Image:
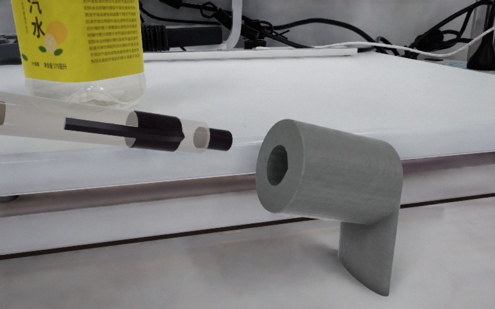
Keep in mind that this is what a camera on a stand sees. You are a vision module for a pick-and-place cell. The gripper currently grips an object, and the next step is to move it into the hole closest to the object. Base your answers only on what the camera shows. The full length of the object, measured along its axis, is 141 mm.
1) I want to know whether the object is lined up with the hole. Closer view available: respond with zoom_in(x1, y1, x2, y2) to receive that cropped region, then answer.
zoom_in(130, 0, 360, 230)
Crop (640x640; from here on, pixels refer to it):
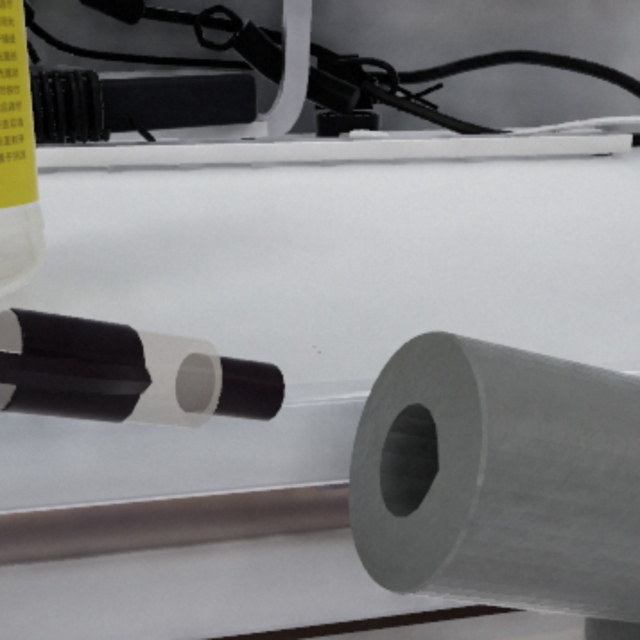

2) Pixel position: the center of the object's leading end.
(269, 392)

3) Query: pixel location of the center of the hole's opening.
(409, 460)

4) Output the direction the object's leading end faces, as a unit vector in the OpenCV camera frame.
[0.81, 0.08, 0.59]

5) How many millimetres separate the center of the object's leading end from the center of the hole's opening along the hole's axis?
20 mm

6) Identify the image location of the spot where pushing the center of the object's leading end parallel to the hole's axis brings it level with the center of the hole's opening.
(409, 419)

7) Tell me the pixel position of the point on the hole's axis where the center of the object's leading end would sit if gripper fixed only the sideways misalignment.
(267, 436)

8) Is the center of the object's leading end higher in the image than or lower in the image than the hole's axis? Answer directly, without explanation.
higher

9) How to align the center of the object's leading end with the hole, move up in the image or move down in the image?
down

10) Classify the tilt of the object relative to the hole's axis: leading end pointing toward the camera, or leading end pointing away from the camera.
away

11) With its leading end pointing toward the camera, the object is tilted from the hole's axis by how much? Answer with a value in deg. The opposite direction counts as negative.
-11

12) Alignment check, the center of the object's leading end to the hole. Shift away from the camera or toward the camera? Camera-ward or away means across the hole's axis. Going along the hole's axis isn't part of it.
toward

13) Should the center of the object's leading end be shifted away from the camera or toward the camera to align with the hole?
toward

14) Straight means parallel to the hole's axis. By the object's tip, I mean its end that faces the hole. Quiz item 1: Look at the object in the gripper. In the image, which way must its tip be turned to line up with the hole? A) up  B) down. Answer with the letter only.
B

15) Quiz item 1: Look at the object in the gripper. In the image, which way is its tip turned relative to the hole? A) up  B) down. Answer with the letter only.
A
